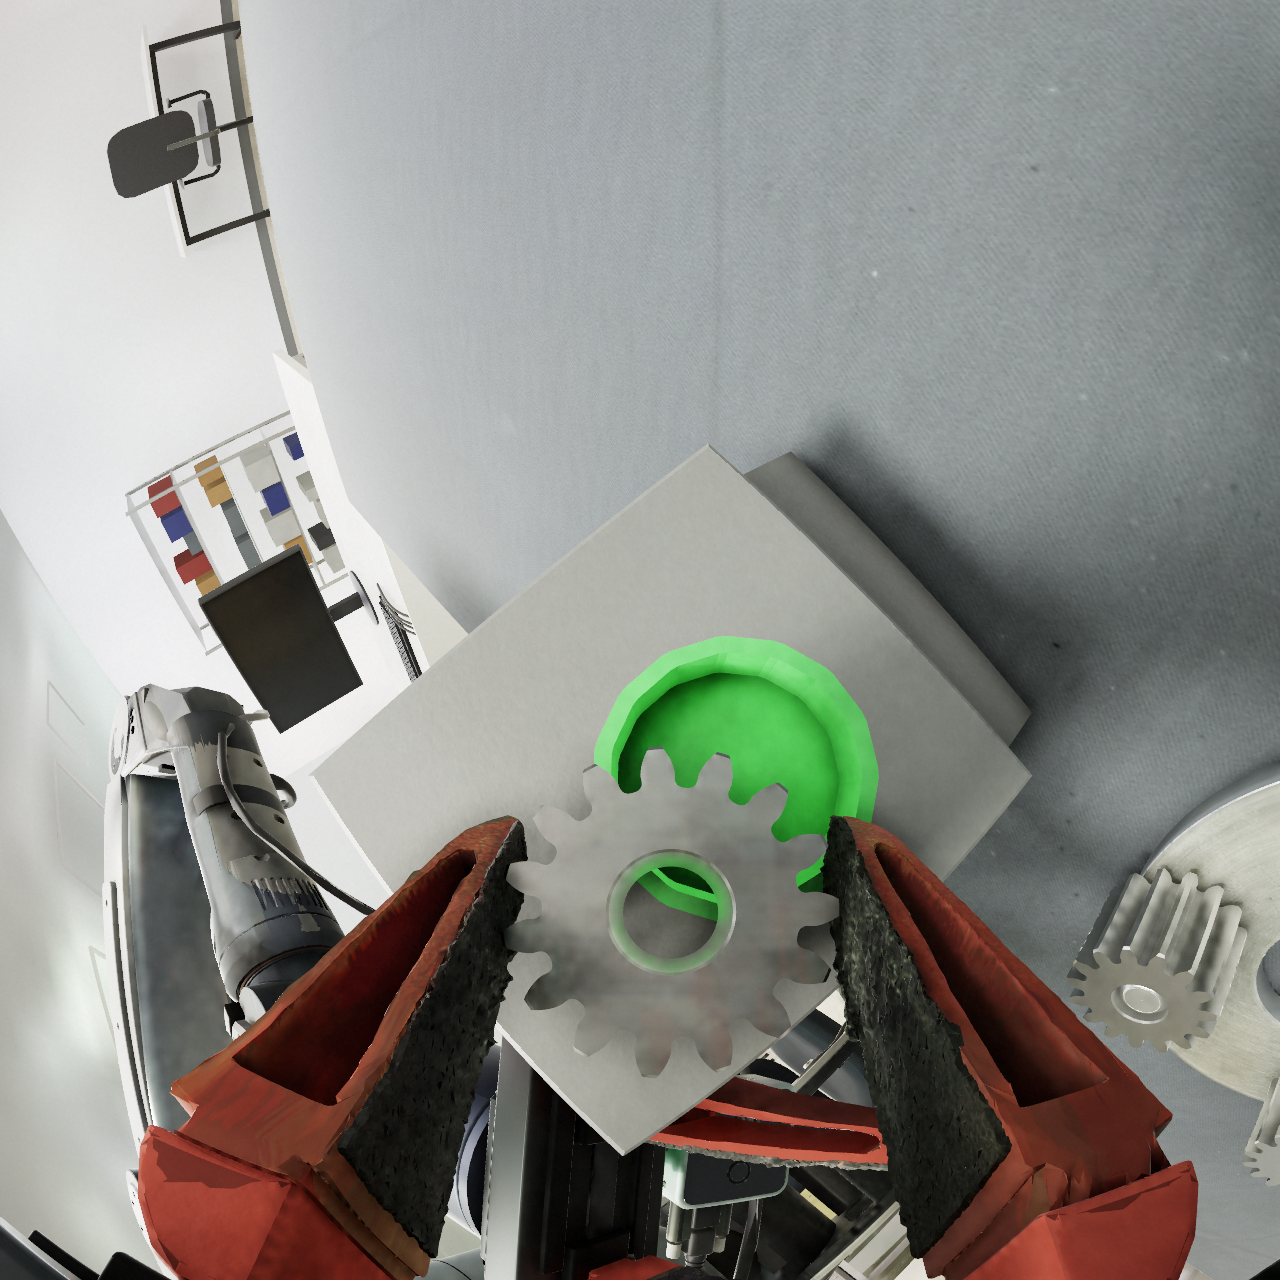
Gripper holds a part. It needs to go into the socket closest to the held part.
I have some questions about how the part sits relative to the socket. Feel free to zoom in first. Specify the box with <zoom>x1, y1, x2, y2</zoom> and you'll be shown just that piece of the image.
<zoom>250, 380, 1030, 1160</zoom>
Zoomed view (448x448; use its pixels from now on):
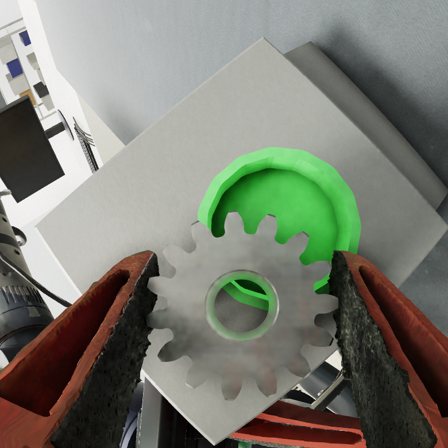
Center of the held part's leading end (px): (241, 305)
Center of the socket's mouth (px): (280, 227)
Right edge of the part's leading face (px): (317, 303)
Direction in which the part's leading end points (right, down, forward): [0.05, 0.41, 0.91]

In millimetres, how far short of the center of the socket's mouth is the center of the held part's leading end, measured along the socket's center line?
Hard to tell when looking along the axis: roughly 0 to 10 mm. A look from the side would settle it.
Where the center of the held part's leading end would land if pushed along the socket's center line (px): (241, 303)

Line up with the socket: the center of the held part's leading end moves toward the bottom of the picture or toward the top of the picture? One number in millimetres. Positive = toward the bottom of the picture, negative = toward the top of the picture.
-22

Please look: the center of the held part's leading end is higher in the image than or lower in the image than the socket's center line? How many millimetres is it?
Lower, 22 mm

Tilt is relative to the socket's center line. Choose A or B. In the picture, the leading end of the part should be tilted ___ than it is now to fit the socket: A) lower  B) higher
B

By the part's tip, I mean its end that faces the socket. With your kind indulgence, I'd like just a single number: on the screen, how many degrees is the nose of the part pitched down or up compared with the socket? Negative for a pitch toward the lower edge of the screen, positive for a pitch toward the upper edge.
-8°
